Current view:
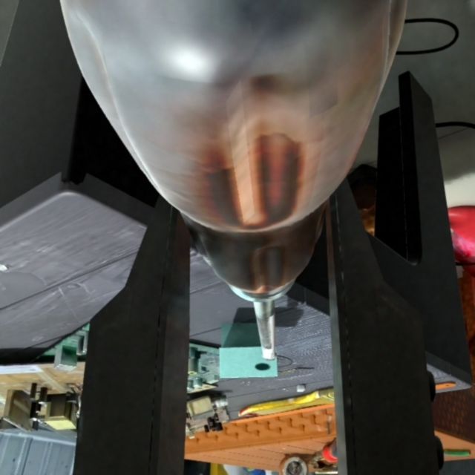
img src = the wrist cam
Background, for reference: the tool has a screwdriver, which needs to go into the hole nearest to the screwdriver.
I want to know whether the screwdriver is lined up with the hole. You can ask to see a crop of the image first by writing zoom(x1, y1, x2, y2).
zoom(200, 310, 300, 410)
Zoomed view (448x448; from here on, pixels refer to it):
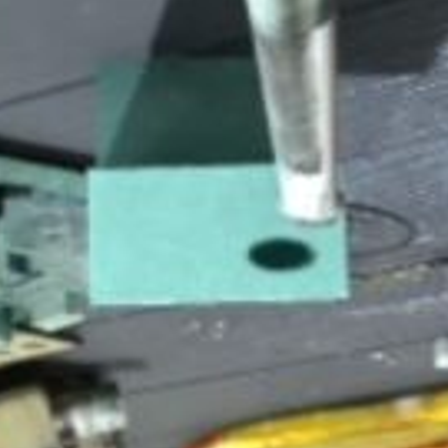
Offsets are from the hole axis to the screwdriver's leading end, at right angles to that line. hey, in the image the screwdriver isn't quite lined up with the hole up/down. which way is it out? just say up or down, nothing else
up
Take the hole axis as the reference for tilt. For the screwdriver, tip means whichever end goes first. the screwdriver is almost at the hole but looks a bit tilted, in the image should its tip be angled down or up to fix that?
its tip should be angled up.
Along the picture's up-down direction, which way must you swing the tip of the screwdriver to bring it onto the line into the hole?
Upward
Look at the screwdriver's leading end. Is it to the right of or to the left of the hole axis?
right
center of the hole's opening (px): (282, 254)
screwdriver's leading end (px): (313, 223)
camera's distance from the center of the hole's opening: 36.4 cm
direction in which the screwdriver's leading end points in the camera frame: [0.06, 0.31, 0.95]
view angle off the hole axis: 2°
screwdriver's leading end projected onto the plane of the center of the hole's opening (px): (312, 223)
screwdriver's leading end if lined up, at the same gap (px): (283, 255)
